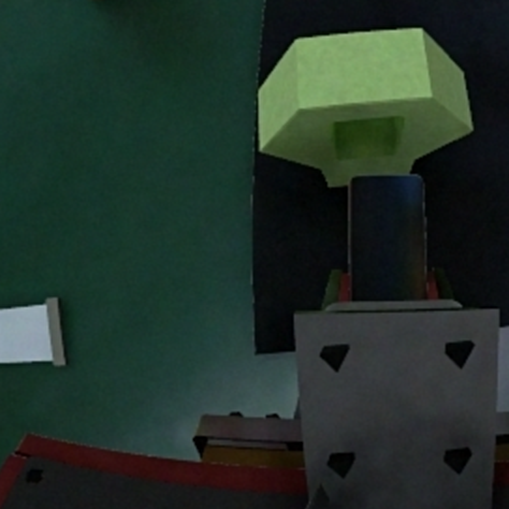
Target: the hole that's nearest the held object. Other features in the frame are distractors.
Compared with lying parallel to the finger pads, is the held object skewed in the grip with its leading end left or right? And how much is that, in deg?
0°
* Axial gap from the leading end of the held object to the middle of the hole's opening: 18 mm
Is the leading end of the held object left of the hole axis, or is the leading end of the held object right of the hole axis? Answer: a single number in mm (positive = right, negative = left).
+5
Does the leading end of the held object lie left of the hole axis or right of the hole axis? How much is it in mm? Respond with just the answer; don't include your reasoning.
5 mm right
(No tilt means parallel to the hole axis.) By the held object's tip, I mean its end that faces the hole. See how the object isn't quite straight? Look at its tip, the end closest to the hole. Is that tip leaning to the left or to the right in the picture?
Right
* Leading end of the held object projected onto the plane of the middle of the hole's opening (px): (380, 139)
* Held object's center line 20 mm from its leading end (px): (386, 243)
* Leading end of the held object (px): (385, 187)
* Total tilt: 5°
